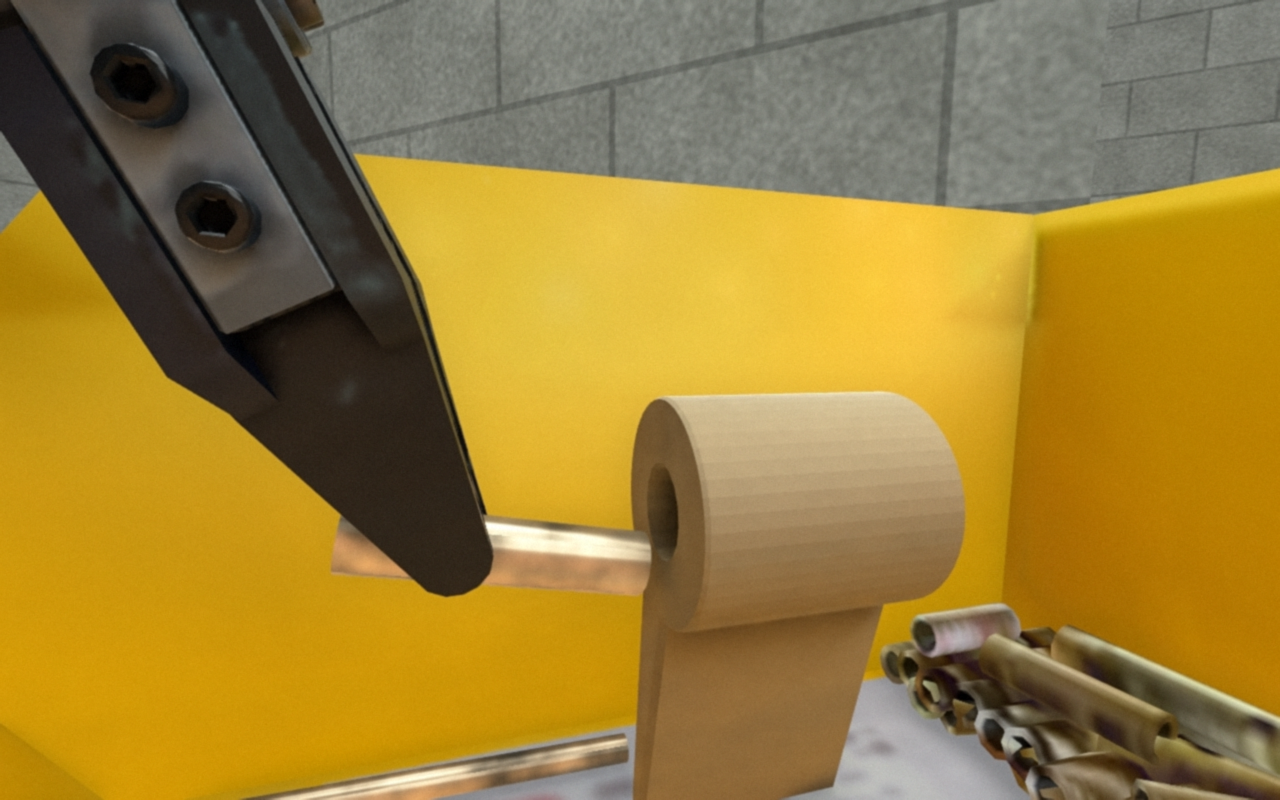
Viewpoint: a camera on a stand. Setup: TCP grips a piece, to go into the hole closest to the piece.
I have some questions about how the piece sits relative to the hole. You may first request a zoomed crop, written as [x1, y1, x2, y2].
[480, 360, 860, 740]
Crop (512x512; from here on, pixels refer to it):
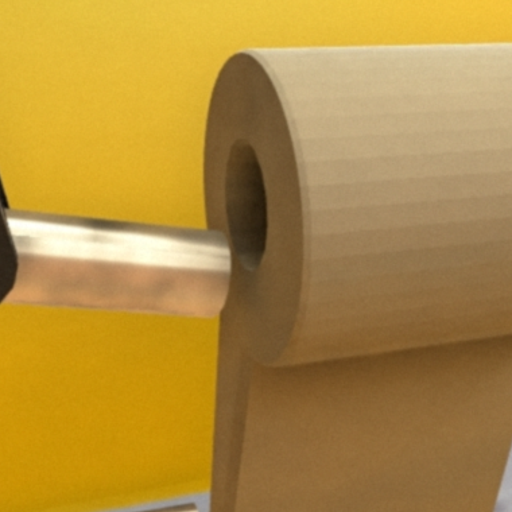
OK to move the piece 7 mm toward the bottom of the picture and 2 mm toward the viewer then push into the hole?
No. That move goes the wrong way. Swing the piece's back end 10° toward the bottom of the picture and 5° away from the viewer, pivoting on its leading end. Shift the piece 7 mm toward the top of the picture and 2 mm toward the viewer. Then slide it straight in.
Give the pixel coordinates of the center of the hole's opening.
[244, 203]
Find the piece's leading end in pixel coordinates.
[215, 273]
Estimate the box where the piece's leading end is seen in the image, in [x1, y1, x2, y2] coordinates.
[201, 231, 230, 316]
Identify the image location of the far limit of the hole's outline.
[225, 207]
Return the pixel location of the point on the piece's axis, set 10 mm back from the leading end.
[117, 265]
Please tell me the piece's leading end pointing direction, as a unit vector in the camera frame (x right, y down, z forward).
[0.93, 0.17, 0.31]
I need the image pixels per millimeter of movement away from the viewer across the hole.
3.1
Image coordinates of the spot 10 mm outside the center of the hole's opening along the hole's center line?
[146, 211]
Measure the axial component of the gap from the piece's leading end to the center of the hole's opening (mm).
3 mm
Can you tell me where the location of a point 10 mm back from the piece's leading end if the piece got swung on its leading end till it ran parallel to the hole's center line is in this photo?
[115, 284]
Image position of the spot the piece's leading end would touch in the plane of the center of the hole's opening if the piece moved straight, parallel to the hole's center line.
[243, 270]
